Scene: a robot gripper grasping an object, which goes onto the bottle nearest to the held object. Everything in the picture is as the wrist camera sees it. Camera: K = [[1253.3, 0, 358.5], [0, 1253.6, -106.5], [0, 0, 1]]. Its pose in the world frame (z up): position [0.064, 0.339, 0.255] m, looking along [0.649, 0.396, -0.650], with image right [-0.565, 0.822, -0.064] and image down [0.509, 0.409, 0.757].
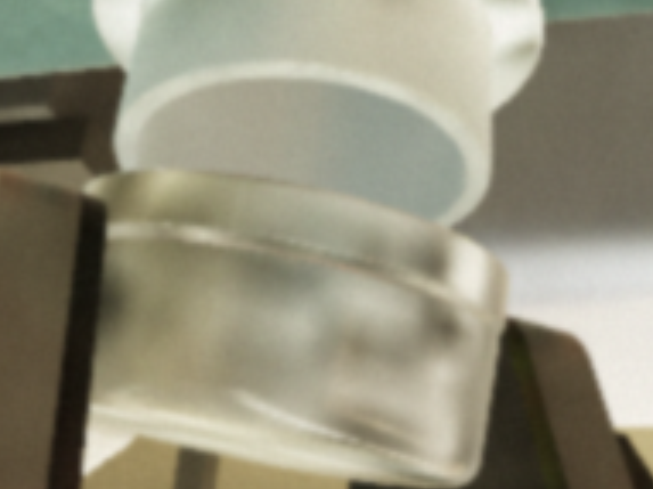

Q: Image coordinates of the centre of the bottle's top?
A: [301, 171]

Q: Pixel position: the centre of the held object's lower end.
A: [293, 240]

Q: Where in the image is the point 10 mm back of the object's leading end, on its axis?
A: [260, 404]

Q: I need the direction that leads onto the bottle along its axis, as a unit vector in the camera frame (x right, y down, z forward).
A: [0.06, -0.76, 0.65]

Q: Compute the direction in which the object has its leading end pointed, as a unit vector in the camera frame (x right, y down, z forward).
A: [0.18, -0.86, 0.48]

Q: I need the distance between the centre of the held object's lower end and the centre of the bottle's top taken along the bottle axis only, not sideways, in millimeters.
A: 4.0 mm

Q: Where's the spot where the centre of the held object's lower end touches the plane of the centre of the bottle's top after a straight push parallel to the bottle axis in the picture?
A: [299, 184]

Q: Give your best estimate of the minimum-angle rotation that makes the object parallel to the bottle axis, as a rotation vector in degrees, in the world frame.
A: [1, -13, 0]

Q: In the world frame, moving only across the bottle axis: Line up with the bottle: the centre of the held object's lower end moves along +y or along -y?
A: -y

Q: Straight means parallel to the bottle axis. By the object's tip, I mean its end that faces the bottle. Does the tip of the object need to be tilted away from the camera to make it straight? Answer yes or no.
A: yes

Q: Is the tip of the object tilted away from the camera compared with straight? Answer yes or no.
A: no

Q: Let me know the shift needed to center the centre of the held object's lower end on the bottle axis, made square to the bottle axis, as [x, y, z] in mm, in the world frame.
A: [-1.5, -0.9, 0.0]

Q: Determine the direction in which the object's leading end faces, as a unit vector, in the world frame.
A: [-0.23, -0.02, -0.97]

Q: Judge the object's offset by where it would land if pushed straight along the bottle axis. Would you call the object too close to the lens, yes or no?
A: No

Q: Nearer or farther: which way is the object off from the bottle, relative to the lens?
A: Farther

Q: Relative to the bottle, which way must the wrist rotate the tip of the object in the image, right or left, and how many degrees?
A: Left, 6 degrees

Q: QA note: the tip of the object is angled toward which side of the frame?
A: Right

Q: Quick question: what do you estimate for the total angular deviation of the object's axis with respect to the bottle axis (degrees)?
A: 13°
